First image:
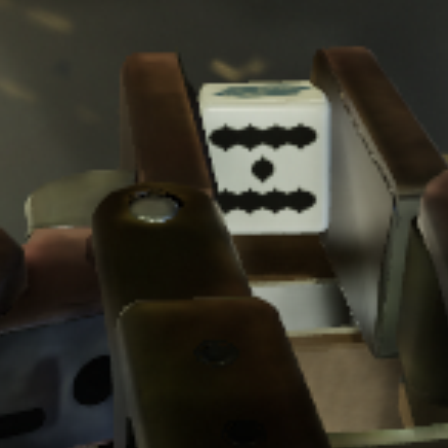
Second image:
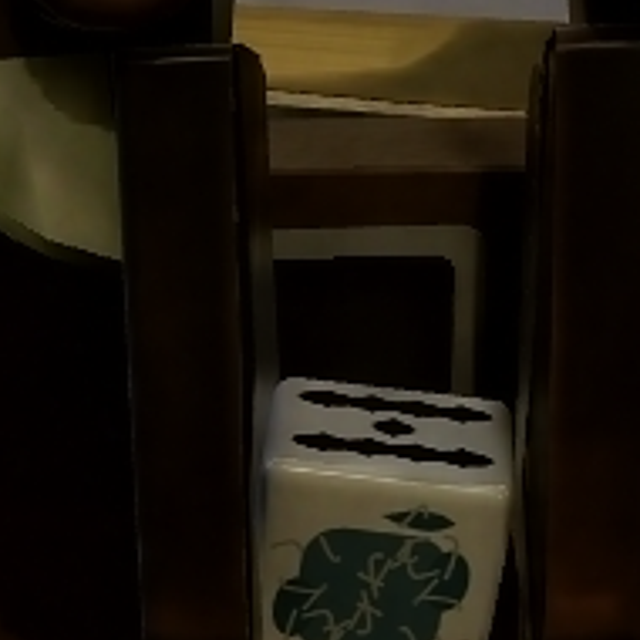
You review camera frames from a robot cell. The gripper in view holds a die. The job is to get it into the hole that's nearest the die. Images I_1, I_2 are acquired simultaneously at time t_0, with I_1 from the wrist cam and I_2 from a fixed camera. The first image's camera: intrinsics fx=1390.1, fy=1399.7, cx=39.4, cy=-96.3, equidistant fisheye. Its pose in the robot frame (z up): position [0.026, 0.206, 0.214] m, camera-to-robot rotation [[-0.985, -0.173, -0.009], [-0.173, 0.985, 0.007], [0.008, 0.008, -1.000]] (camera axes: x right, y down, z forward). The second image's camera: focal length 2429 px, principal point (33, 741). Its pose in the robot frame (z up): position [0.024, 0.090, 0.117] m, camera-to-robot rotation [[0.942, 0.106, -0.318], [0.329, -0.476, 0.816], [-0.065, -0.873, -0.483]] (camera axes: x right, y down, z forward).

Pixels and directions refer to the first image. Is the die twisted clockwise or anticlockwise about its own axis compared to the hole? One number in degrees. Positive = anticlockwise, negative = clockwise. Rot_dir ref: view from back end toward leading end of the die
-8.3
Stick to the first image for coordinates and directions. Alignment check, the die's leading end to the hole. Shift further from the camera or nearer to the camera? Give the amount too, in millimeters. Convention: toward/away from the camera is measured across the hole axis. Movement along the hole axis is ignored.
3.5 mm nearer
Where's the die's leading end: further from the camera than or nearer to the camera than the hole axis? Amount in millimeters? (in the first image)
3.5 mm further
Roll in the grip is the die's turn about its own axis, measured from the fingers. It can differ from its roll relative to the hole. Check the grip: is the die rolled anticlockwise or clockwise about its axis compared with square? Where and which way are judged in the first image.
clockwise
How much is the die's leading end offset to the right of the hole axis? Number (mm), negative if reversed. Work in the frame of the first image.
-4.5
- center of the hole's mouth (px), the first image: (298, 306)
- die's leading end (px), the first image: (261, 219)
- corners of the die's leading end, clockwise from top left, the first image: (199, 205), (322, 203), (329, 235), (194, 237)
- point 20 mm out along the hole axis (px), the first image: (300, 142)
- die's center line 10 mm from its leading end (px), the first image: (261, 138)
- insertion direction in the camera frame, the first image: [0.02, 1.00, 0.01]
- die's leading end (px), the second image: (376, 494)
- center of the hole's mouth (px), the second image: (324, 382)
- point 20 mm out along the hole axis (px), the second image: (311, 496)
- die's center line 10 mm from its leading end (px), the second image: (373, 556)
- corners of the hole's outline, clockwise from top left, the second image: (195, 257), (456, 255), (448, 503), (200, 501)
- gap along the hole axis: 9.9 mm
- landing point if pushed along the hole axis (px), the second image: (379, 439)
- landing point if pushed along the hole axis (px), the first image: (261, 297)
